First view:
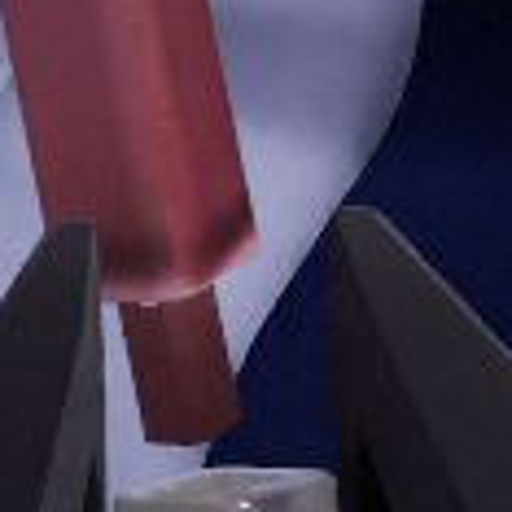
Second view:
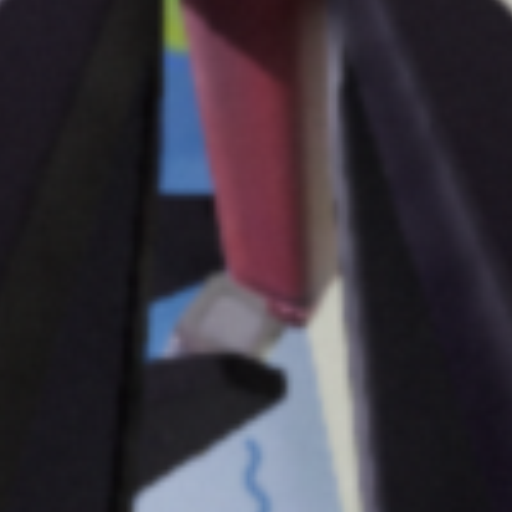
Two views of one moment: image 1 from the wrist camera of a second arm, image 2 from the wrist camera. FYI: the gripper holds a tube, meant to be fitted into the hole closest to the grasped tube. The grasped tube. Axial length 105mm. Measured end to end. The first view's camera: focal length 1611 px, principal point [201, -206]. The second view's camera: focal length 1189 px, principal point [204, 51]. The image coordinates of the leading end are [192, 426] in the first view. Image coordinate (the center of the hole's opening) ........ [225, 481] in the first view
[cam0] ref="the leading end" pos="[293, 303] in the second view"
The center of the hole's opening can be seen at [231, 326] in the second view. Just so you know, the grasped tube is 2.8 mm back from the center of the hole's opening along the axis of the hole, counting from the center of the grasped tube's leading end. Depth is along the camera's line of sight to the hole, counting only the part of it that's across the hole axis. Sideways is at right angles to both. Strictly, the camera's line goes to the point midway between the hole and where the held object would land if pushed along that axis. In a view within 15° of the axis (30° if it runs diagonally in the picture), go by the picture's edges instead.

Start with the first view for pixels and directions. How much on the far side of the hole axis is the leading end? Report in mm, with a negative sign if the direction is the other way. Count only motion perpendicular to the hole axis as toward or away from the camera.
7.9

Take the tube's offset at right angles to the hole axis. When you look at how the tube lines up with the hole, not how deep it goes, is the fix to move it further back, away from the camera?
No

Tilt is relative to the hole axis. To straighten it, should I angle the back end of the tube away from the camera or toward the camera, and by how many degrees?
Away from the camera, 14 degrees

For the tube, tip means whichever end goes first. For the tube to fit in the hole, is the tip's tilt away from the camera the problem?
Yes

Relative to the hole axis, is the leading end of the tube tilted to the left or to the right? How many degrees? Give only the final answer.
7° right
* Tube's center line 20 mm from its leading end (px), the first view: [136, 154]
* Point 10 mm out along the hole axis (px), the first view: [213, 325]
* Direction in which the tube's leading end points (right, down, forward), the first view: [0.20, 0.98, -0.02]
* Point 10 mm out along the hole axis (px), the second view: [244, 299]
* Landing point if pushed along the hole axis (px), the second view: [289, 310]
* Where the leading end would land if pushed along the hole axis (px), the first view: [195, 467]
